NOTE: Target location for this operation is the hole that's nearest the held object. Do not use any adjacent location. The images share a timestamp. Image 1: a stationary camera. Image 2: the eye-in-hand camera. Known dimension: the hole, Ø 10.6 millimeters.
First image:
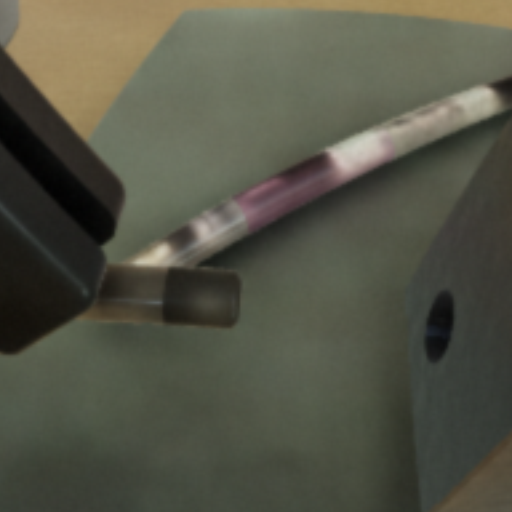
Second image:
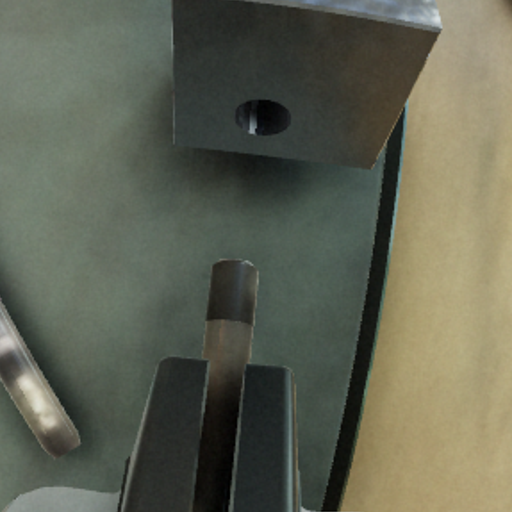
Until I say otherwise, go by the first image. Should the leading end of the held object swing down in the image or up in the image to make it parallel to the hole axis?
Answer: Down
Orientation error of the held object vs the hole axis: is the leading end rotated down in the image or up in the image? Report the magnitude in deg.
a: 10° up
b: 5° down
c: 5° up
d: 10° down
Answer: c
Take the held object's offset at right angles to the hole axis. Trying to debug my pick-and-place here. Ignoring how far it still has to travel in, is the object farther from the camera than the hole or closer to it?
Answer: Farther
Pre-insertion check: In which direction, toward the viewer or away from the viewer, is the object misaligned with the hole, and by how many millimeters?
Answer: Away from the viewer, 4.9 mm
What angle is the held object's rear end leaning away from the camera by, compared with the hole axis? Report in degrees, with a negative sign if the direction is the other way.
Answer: 5
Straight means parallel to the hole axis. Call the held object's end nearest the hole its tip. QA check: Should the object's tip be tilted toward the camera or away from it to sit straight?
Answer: The tip should be tilted 5° away from the camera.
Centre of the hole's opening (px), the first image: (438, 326)
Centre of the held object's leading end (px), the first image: (241, 300)
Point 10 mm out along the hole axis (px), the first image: (371, 314)
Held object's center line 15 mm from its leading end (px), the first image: (136, 293)
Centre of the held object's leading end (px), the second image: (235, 263)
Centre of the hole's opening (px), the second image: (262, 118)
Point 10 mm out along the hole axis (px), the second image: (259, 163)
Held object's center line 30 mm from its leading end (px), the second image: (216, 447)
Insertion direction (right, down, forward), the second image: [0.11, -0.90, 0.43]
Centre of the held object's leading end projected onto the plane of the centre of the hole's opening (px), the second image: (247, 130)
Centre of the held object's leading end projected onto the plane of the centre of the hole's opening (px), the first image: (426, 330)
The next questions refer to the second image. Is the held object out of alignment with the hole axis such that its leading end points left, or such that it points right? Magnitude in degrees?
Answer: 0°
